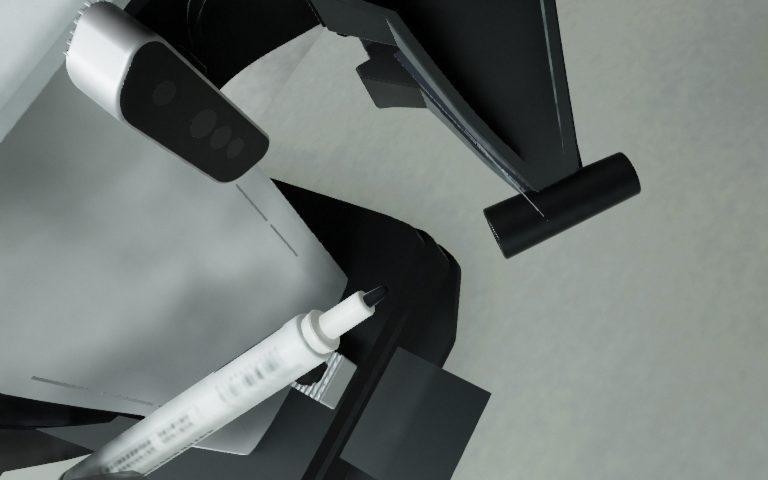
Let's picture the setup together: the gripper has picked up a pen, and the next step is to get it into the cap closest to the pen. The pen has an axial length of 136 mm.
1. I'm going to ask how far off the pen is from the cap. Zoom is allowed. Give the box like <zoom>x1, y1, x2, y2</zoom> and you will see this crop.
<zoom>290, 110, 600, 420</zoom>
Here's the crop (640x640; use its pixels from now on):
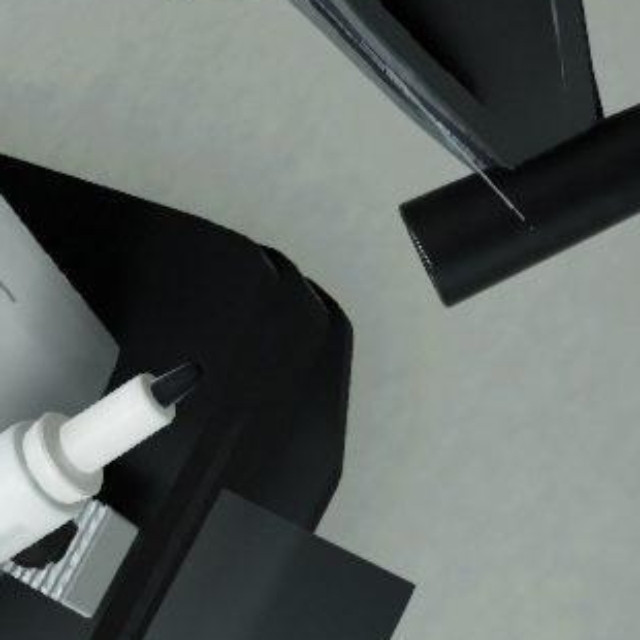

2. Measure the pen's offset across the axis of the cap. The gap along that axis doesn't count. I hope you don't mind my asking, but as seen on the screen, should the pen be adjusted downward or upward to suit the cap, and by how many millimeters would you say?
Upward, 0.9 mm

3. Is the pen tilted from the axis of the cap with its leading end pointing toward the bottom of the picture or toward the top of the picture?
up

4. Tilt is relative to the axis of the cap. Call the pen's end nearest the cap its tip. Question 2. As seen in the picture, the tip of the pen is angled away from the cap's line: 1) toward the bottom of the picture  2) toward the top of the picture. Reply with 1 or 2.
2

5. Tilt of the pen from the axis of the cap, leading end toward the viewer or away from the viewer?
toward

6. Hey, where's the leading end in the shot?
(203, 366)

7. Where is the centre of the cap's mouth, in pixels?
(421, 257)

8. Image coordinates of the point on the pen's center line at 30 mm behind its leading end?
(31, 478)

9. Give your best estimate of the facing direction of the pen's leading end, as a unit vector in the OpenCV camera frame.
[0.78, -0.53, -0.34]

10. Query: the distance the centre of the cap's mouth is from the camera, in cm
16.9 cm

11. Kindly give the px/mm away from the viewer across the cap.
0.1

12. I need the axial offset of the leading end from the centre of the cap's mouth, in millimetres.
31.1 mm

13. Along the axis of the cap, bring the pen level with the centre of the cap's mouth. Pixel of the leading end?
(424, 263)
